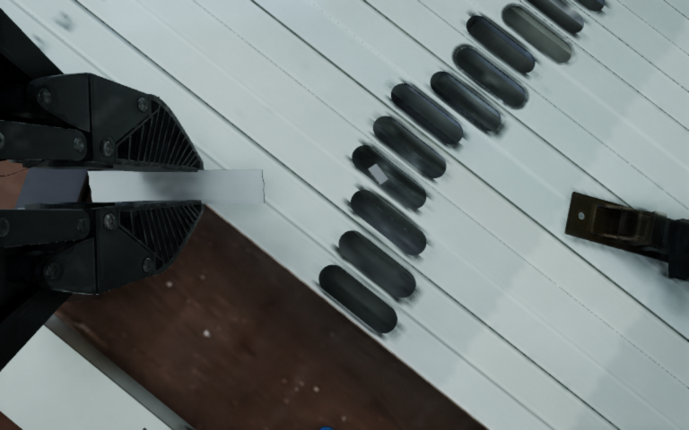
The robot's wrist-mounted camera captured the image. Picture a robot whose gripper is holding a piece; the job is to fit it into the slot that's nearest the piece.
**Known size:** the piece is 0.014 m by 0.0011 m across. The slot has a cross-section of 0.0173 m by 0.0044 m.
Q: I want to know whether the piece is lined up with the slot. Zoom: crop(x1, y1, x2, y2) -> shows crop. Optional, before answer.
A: crop(30, 70, 240, 280)
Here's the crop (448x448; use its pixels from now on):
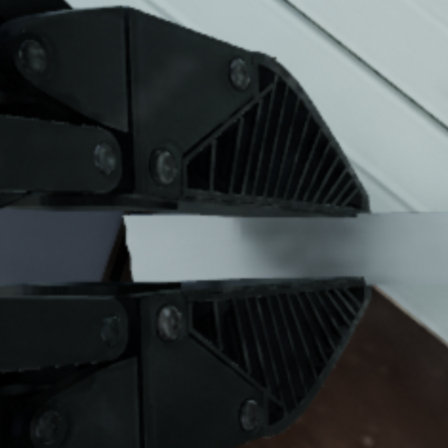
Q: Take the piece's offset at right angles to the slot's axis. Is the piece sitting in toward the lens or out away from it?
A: in
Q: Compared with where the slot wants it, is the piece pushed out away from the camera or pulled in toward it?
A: Pulled in
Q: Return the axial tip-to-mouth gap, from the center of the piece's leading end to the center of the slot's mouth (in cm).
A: 0.52
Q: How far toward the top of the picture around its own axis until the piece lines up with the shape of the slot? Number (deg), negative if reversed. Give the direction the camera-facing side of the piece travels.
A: +25
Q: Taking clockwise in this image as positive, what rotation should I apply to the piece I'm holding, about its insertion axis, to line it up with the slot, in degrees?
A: +25°
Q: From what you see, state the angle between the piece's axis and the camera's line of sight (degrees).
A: 55
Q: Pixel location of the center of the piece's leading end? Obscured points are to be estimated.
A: x=129, y=249
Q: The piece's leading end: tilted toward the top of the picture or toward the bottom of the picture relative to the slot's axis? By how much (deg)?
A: 12° down
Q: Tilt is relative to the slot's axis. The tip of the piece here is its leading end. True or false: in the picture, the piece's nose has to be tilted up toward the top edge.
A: True
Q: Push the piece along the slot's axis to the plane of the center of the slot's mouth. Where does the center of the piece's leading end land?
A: x=102, y=243
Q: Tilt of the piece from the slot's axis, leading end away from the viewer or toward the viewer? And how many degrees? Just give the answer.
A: 10° away
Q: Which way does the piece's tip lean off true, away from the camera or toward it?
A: Away
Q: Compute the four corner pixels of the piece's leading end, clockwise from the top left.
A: x=121, y=215, x=125, y=214, x=136, y=283, x=132, y=284
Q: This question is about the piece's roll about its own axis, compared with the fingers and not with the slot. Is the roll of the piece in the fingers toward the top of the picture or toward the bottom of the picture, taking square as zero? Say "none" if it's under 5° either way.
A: Down
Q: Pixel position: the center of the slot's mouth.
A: x=126, y=242
